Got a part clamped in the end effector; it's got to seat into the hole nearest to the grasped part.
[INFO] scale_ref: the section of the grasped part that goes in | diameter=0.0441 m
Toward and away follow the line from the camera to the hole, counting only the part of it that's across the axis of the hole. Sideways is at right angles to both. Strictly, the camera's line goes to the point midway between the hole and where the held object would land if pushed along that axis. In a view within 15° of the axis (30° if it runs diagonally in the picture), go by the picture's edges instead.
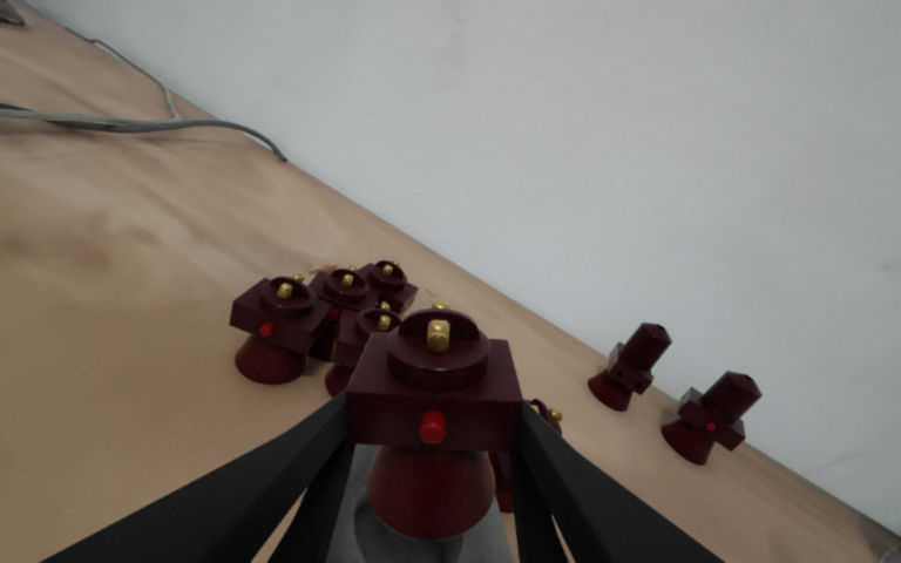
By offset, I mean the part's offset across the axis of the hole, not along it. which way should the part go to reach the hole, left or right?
right

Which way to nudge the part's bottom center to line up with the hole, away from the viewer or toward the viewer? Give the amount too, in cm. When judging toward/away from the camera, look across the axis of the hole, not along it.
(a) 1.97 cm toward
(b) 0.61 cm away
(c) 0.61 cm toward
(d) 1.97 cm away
b

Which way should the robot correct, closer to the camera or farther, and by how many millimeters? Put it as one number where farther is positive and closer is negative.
+6.1 mm
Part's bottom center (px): (431, 477)
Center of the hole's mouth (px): (410, 520)
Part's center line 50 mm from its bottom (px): (438, 352)
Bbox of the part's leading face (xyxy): [366, 431, 495, 542]
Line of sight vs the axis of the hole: 34°
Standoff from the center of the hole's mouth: 3.38 cm
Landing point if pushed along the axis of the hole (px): (399, 530)
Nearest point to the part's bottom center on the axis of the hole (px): (442, 468)
